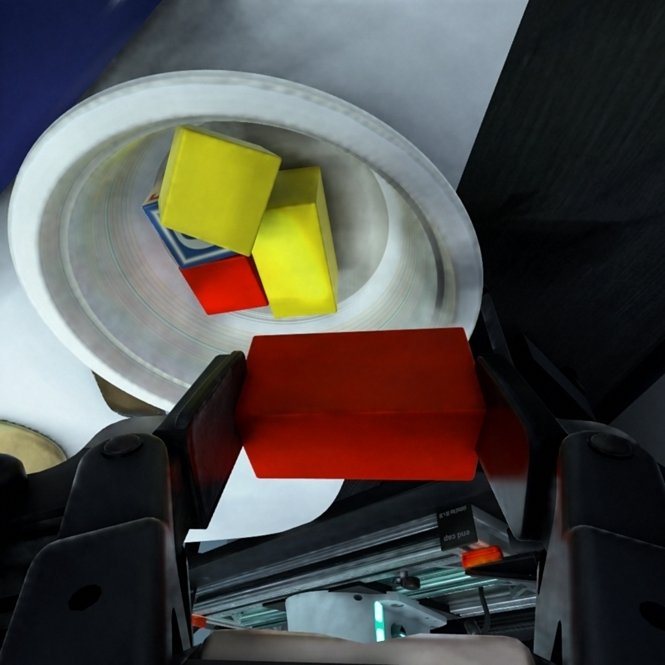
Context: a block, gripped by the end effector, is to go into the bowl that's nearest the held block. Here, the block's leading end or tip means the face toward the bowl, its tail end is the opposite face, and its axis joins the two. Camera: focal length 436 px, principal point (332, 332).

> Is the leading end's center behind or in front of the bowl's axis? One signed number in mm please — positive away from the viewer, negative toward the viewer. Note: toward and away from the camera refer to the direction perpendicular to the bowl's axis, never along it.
-14.4
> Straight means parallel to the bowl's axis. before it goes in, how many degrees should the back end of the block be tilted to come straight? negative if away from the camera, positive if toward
-6.6°
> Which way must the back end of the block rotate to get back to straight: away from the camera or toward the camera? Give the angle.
Away from the camera, 6.6°
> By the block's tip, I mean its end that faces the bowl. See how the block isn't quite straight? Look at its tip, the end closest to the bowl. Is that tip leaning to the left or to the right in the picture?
Right
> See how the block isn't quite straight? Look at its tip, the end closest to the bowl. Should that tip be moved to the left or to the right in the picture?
Left
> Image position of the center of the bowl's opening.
(254, 320)
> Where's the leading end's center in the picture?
(358, 366)
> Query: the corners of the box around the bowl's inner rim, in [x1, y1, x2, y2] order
[40, 117, 454, 424]
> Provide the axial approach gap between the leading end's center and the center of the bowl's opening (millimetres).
28.2 mm
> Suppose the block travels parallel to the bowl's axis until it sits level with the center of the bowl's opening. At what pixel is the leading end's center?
(357, 301)
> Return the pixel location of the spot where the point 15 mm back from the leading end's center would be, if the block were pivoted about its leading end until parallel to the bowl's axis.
(359, 410)
